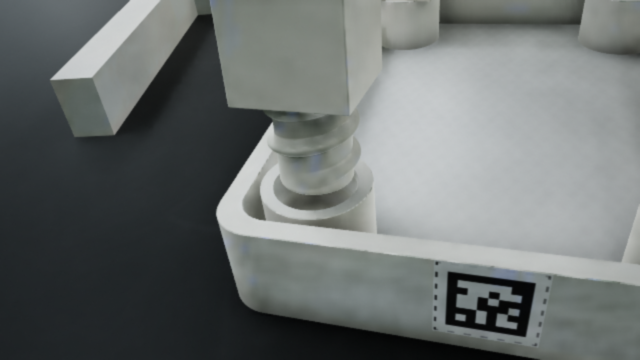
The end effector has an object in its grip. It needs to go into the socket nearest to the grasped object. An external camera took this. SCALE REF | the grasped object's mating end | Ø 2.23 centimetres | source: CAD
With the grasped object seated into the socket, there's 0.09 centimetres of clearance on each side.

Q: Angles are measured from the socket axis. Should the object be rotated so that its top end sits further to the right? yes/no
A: no

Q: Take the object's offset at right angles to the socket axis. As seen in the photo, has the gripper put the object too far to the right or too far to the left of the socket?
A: It has put it too far to the right.

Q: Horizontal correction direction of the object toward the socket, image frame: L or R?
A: L

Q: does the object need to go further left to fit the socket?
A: yes

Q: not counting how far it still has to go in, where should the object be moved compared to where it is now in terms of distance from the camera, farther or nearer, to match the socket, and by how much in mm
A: farther, 5.8 mm

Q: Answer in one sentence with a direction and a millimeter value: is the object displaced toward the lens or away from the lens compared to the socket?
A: It is displaced 5.8 mm toward the lens.

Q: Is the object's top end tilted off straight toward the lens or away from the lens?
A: Away from the lens, 6 degrees.

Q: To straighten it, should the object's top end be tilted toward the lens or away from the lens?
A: Toward the lens, 6 degrees.
